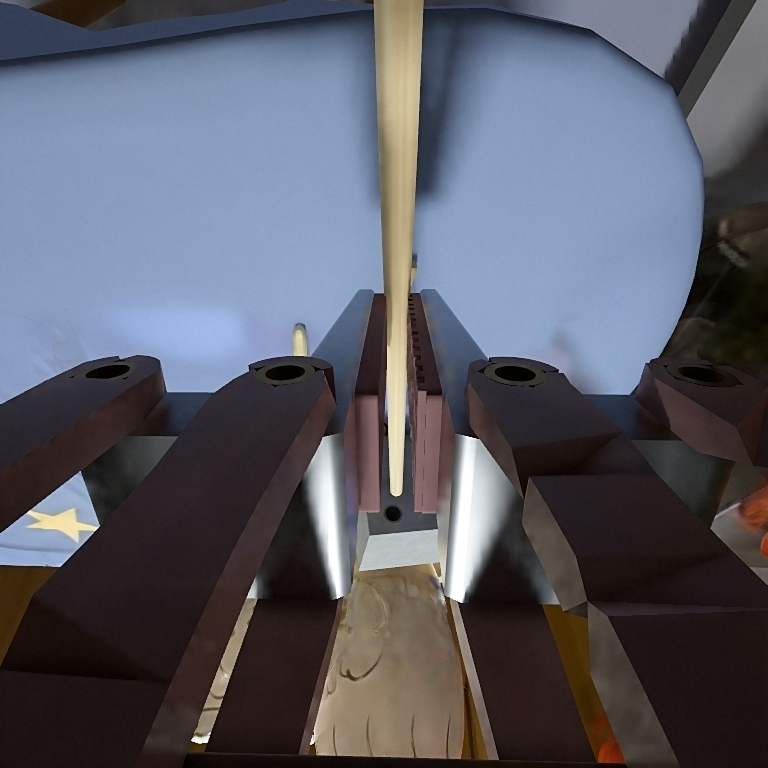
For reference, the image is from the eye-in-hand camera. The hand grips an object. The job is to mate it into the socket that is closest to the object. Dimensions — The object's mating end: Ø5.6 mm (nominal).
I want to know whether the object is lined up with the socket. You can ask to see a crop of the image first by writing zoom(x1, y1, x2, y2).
zoom(350, 450, 450, 550)
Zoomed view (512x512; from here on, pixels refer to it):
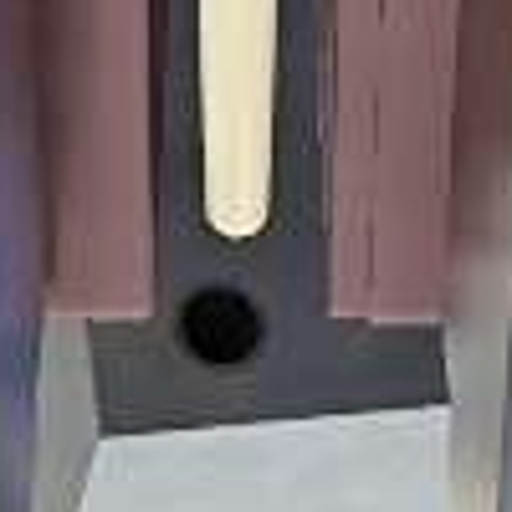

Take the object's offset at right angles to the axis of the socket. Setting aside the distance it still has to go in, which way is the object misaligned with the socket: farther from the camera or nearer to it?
Farther
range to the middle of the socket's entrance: 20.8 cm
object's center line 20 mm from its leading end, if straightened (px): [277, 99]
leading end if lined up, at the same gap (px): [239, 277]
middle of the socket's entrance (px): [220, 326]

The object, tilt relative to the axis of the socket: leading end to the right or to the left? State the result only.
right

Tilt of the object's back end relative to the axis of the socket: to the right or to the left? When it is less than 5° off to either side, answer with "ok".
left

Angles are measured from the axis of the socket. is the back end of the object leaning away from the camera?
no
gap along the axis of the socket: 10.2 mm
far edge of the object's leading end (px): [246, 183]
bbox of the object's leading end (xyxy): [206, 182, 267, 240]
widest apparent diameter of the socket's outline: 82 px
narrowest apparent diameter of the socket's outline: 74 px
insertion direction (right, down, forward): [-0.14, 0.64, 0.76]
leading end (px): [237, 211]
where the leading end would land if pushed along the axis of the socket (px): [219, 261]
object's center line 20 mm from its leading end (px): [237, 111]
